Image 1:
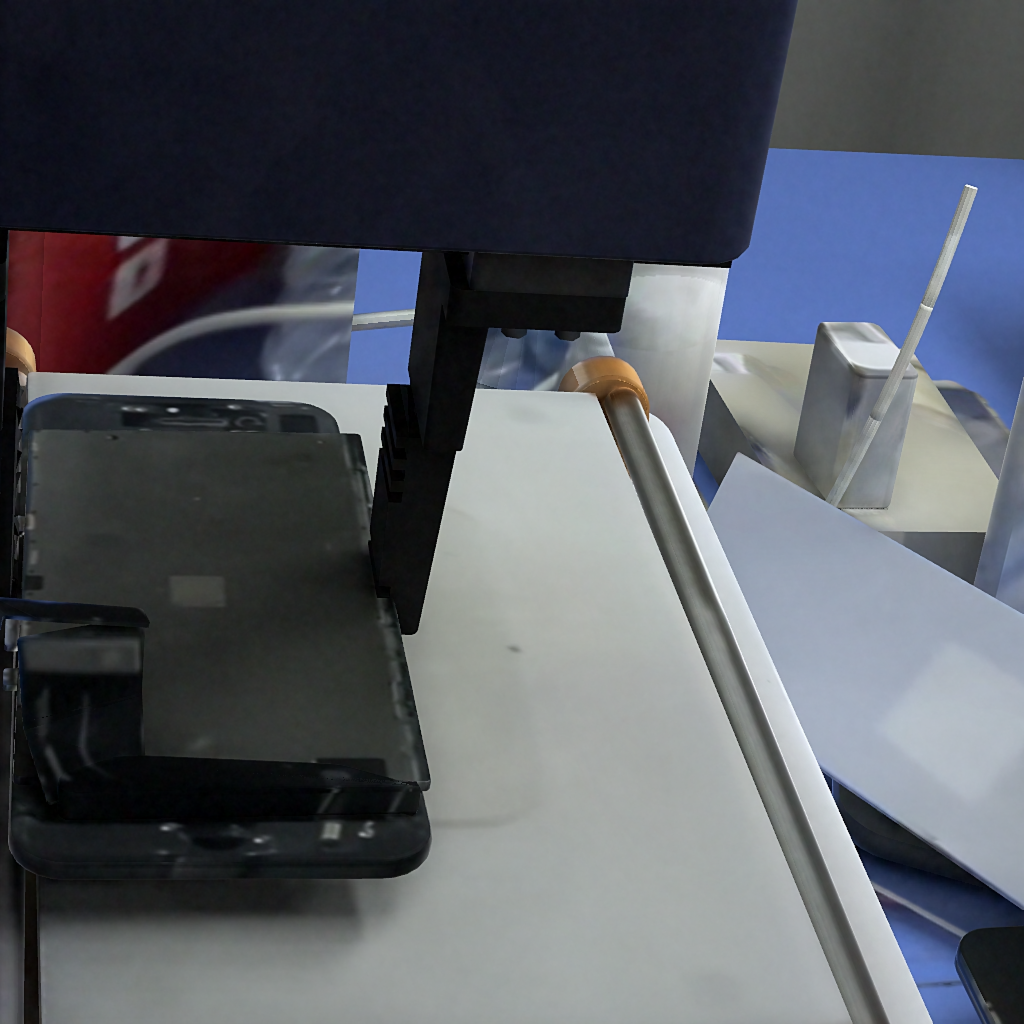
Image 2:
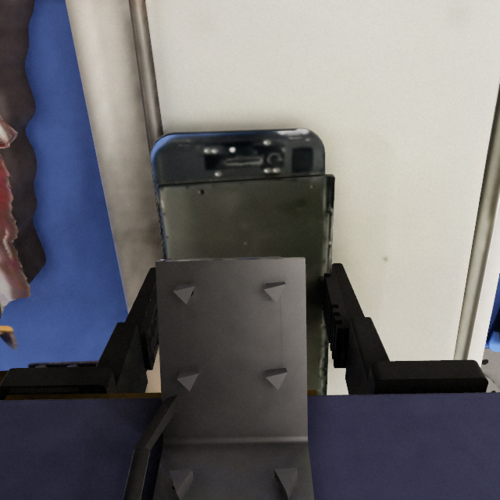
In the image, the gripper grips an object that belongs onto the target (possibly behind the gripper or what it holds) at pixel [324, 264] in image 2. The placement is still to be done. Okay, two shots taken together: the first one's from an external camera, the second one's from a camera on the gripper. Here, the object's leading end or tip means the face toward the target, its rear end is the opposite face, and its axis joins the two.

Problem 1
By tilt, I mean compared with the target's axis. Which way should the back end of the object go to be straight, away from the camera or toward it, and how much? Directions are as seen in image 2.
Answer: Toward the camera, 2 degrees.
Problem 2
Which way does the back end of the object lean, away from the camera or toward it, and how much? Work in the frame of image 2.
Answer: Away from the camera, 2 degrees.
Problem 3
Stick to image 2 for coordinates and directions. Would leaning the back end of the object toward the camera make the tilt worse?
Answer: No
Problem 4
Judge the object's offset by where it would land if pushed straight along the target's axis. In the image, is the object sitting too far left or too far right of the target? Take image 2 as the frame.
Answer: Left
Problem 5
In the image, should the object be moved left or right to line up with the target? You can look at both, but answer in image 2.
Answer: Right
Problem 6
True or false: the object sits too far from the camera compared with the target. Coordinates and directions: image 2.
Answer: True
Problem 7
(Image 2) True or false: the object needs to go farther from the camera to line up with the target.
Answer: False
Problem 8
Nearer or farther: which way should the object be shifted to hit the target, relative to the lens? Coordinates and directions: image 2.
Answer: Nearer
